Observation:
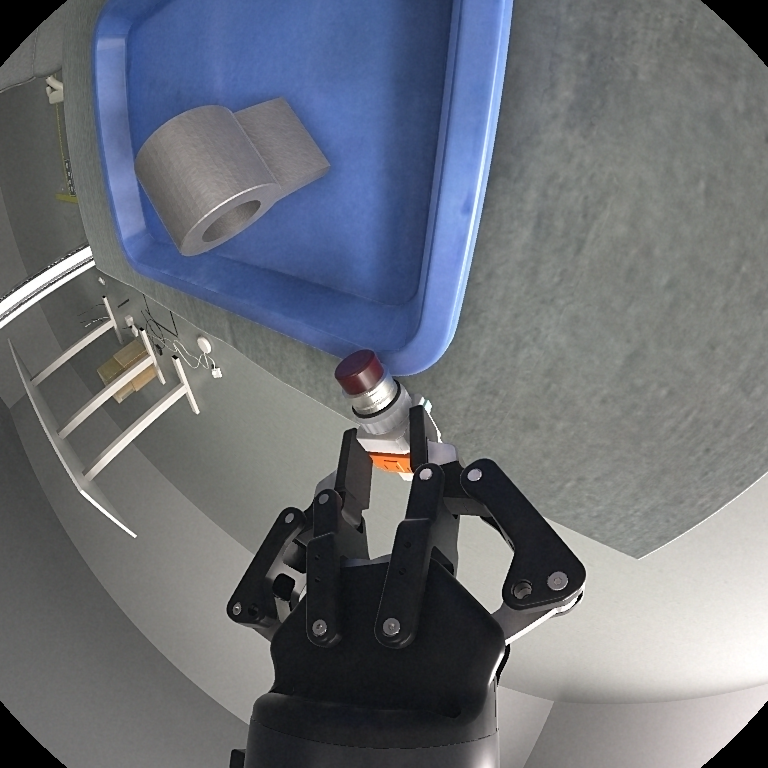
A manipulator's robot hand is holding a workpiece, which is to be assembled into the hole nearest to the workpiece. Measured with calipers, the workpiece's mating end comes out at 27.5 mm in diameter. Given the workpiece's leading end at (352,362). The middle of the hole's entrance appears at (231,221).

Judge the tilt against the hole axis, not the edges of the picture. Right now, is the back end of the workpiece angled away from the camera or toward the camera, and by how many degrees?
Away from the camera, 10.6 degrees

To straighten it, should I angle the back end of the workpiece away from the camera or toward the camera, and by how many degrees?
Toward the camera, 10.6 degrees

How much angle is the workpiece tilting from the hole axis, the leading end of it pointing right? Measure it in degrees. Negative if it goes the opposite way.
-0.4

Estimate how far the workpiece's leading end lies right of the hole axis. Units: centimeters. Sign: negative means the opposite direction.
1.07

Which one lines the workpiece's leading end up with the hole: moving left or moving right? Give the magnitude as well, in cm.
left, 1.07 cm
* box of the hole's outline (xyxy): [201, 200, 260, 242]
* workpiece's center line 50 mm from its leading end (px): (401,435)
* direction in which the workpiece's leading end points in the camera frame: [-0.46, -0.73, -0.51]
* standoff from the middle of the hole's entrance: 8.19 cm
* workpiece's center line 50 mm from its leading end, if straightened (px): (406,443)
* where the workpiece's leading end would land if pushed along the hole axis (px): (253,208)
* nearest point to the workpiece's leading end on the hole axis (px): (333,376)
